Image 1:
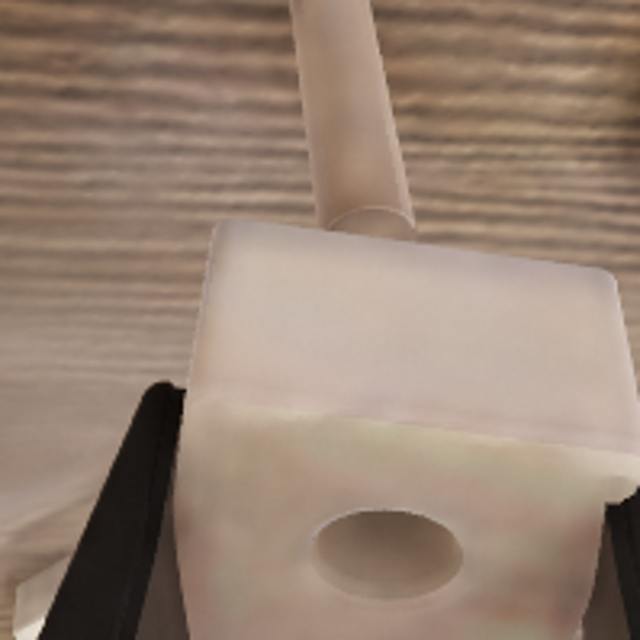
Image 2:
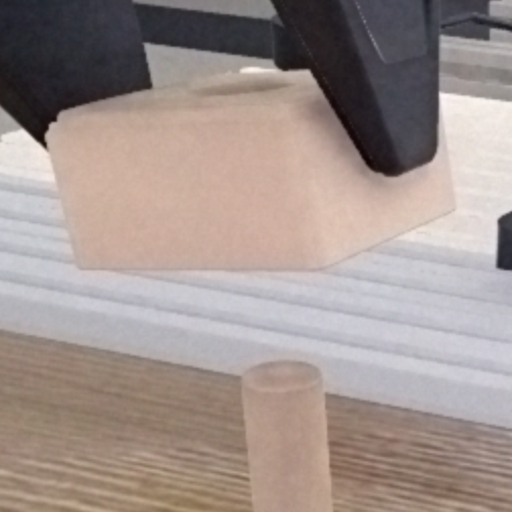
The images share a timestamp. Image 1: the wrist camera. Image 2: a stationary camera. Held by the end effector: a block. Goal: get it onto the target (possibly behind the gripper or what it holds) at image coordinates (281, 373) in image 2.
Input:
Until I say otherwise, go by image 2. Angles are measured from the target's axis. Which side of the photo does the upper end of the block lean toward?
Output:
The left.
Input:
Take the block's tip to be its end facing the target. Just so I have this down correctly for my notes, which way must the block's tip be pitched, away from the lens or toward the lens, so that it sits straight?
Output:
Away
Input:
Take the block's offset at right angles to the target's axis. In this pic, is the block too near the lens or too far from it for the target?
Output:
Too far
